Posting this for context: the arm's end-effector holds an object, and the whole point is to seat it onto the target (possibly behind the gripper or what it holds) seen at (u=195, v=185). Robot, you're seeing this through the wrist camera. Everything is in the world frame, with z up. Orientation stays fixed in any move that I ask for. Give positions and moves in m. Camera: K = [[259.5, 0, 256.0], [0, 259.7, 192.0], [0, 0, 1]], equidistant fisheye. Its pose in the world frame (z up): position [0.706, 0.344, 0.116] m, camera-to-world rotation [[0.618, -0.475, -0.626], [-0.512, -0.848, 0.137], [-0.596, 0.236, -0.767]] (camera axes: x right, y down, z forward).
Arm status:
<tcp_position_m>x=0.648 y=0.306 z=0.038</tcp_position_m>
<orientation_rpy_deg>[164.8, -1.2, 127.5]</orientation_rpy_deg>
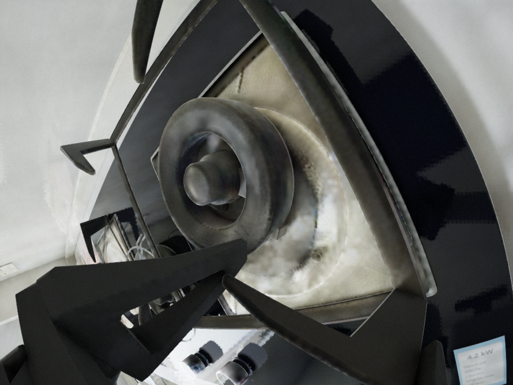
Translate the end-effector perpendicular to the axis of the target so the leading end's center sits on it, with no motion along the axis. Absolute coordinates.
x=0.641 y=0.313 z=0.038
